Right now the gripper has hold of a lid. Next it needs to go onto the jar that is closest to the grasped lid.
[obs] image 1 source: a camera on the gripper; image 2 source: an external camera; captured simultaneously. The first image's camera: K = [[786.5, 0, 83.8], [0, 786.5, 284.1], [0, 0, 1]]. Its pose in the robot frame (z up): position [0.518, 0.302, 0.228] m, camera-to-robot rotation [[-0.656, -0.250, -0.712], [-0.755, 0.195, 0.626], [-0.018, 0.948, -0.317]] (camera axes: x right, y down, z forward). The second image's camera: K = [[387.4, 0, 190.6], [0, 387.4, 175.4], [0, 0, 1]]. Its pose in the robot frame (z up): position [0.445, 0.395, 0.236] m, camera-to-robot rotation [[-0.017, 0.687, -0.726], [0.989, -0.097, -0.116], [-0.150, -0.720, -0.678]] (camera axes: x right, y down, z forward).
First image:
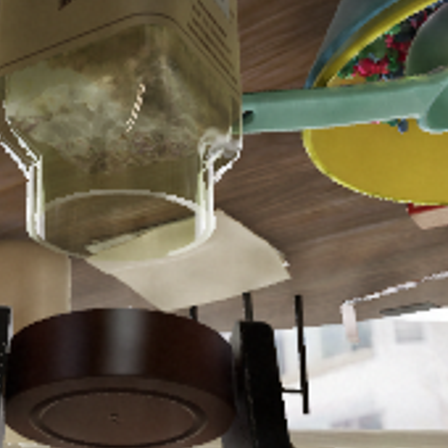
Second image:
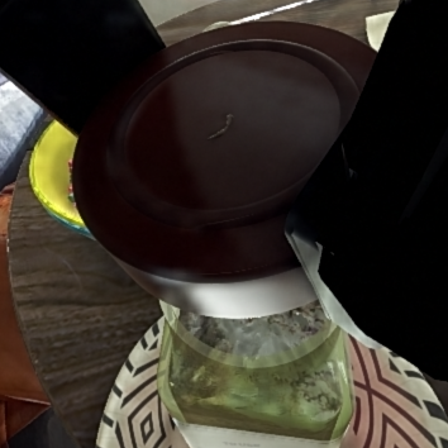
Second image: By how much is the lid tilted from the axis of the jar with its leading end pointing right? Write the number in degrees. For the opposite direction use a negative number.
6.0

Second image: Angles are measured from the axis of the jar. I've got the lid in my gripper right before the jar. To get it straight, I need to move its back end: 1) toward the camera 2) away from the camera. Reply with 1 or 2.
2

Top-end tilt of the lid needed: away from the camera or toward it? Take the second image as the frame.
The top end needs tilting 8.7° away from the camera.
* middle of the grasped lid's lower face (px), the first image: (118, 360)
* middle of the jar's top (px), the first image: (119, 229)
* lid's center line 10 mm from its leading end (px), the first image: (117, 408)
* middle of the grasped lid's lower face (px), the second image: (240, 174)
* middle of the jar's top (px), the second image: (248, 270)
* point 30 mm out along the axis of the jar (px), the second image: (239, 161)
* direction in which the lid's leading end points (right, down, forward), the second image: [0.26, 0.60, 0.76]
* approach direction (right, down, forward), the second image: [0.15, 0.72, 0.68]
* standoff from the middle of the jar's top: 28 mm
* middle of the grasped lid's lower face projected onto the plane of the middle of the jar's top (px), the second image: (249, 271)
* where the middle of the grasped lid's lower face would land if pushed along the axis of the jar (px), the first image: (118, 229)
